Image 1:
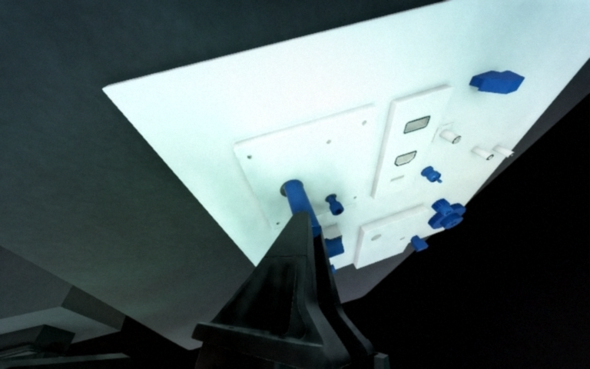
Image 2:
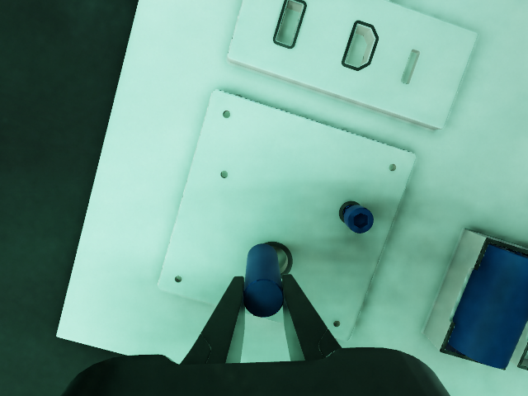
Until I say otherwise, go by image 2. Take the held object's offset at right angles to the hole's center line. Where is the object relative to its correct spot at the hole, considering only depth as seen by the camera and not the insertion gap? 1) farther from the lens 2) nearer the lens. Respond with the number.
2

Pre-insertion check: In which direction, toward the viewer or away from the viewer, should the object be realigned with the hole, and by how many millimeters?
Away from the viewer, 3.7 mm

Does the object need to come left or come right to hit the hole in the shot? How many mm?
Right, 4.8 mm

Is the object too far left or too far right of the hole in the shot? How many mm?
Left, 4.8 mm

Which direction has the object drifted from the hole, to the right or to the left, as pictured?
It has drifted to the left.
